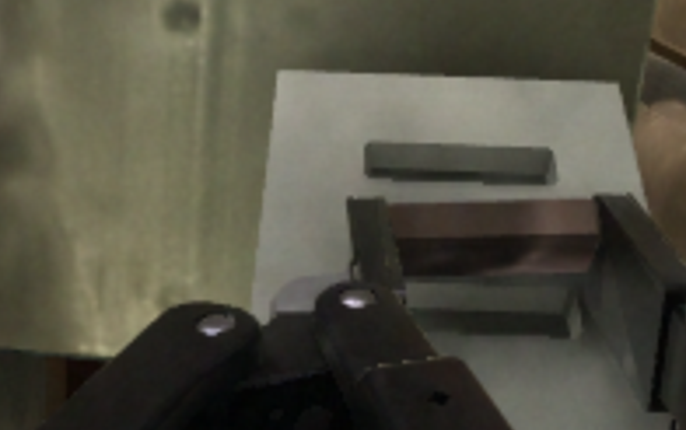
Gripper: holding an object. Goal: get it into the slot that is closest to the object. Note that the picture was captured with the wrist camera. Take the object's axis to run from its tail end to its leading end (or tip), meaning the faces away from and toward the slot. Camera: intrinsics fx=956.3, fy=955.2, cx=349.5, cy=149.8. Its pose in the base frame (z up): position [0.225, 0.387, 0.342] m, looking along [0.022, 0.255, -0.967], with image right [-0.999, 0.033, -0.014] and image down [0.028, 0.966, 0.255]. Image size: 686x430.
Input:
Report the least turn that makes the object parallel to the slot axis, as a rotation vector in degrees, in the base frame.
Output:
[10, -1, -1]

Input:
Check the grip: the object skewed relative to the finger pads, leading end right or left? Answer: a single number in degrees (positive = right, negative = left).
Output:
1.8

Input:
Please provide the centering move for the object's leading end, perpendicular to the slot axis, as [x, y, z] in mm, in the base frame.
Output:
[2.6, 4.0, 6.6]

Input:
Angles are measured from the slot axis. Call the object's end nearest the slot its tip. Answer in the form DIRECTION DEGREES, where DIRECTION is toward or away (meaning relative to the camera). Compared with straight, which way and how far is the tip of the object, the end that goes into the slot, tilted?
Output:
away 10.0

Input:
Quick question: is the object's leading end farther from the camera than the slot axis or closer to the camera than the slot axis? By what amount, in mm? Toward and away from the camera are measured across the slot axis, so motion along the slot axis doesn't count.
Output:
farther, 8.2 mm

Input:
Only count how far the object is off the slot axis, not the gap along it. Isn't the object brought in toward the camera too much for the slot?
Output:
No

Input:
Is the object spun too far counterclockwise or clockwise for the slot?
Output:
Counterclockwise
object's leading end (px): (484,255)
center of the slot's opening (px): (470,309)
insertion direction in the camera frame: [-0.02, 0.68, 0.73]
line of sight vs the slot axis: 34.3°
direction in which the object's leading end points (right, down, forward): [-0.01, 0.54, 0.84]
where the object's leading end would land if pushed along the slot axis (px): (480,274)
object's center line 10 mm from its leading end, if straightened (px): (491,222)
